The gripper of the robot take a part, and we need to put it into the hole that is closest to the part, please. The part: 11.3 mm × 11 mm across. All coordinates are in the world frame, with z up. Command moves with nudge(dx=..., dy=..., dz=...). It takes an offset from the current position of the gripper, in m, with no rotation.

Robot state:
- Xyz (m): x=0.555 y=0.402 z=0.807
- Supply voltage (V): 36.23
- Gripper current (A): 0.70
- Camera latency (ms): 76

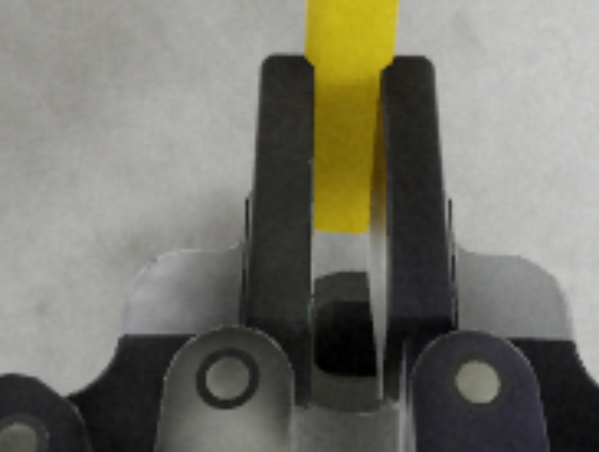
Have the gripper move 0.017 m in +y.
nudge(dx=0.000, dy=0.017, dz=0.000)
